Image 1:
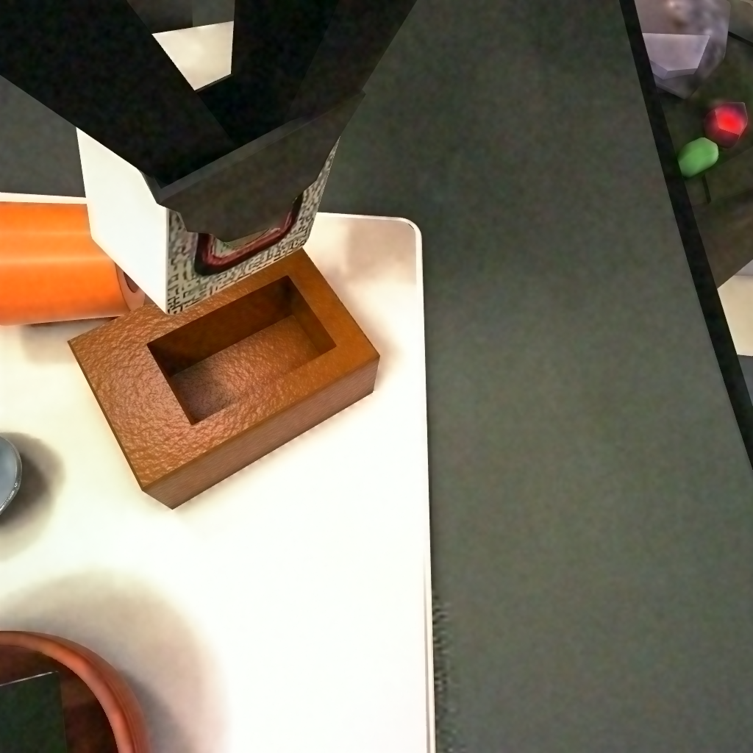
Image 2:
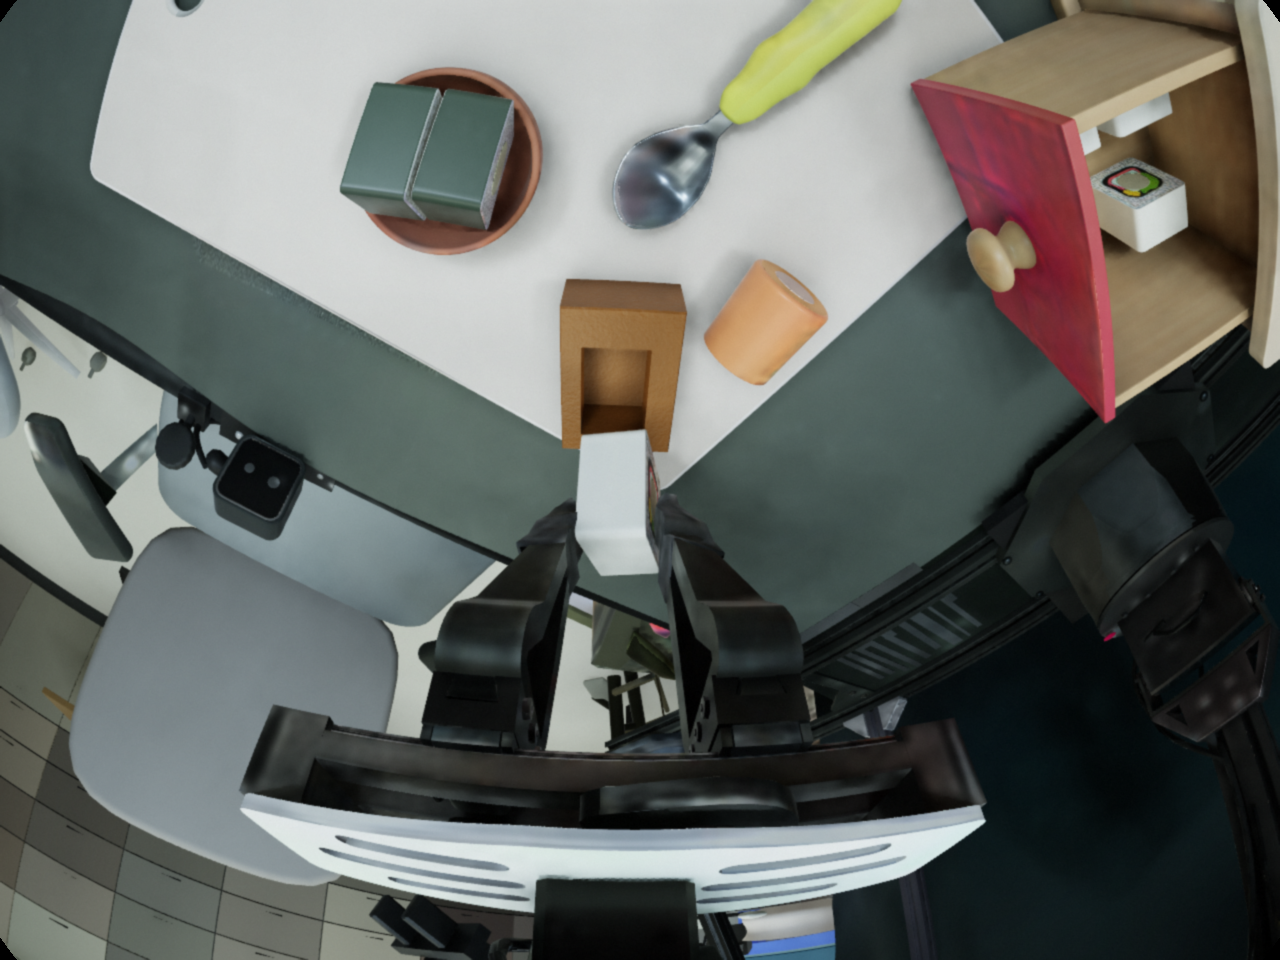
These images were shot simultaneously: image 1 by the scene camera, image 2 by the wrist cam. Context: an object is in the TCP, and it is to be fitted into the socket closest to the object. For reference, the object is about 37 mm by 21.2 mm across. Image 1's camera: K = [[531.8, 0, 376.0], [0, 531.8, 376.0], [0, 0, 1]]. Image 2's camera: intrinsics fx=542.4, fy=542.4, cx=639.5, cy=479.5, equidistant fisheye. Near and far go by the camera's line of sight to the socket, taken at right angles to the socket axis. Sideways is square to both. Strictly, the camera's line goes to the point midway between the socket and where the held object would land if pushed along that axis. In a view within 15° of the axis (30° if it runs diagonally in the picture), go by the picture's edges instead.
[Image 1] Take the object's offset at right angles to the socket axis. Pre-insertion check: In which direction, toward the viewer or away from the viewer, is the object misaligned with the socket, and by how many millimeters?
Away from the viewer, 3.8 mm
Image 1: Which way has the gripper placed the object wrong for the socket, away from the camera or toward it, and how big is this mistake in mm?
Away from the camera, 3.8 mm.
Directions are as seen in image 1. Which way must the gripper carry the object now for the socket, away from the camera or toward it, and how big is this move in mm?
Toward the camera, 3.8 mm.
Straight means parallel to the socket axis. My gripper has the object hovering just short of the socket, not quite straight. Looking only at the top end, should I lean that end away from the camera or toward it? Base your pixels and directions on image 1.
Toward the camera.
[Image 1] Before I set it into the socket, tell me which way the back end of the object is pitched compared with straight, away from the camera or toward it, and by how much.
Away from the camera by 3°
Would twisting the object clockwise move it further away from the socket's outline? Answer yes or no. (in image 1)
No
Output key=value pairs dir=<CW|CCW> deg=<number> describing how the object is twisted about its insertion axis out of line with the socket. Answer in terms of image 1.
dir=CCW deg=13
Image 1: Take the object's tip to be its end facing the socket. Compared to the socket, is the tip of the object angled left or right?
Left.
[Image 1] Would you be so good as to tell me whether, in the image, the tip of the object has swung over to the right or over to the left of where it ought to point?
It has swung 17° over to the left.
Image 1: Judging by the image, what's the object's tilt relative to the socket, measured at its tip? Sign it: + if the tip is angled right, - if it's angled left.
-17°
